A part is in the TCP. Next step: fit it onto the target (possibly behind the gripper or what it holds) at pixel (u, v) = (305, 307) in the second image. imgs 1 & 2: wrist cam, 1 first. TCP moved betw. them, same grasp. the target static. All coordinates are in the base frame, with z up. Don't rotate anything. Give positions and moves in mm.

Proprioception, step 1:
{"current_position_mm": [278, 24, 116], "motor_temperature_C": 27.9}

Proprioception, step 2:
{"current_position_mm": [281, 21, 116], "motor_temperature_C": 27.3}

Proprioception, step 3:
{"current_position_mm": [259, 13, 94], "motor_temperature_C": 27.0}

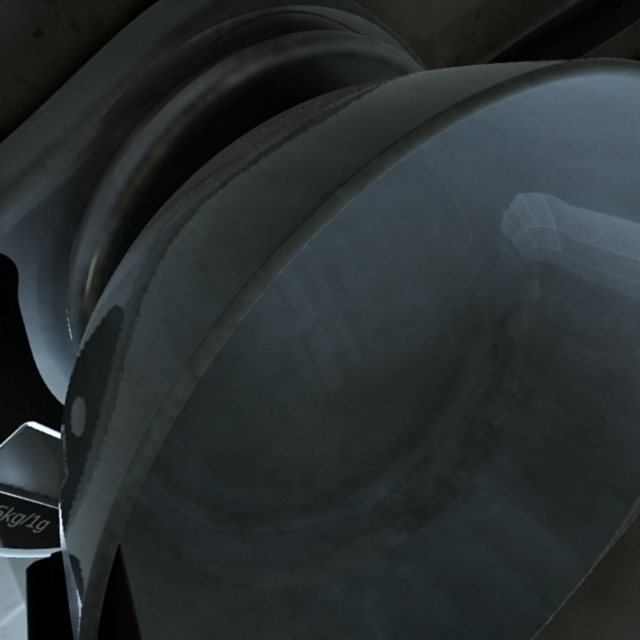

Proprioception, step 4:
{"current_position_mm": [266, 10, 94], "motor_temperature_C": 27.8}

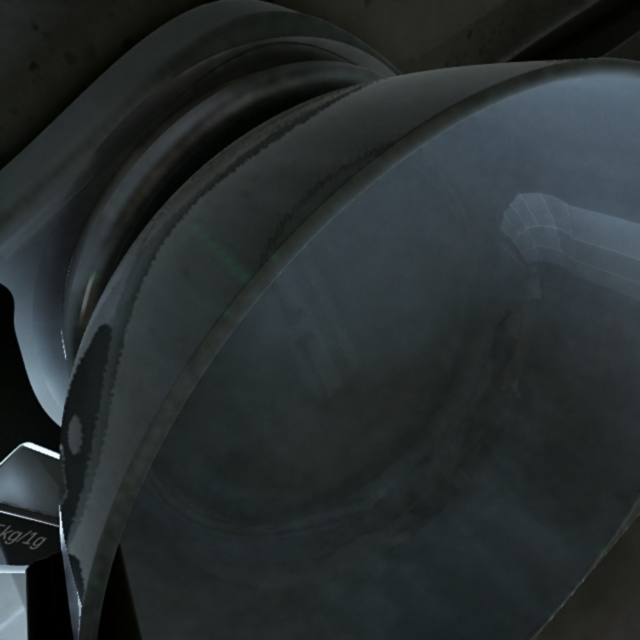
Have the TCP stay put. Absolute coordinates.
[266, 10, 94]
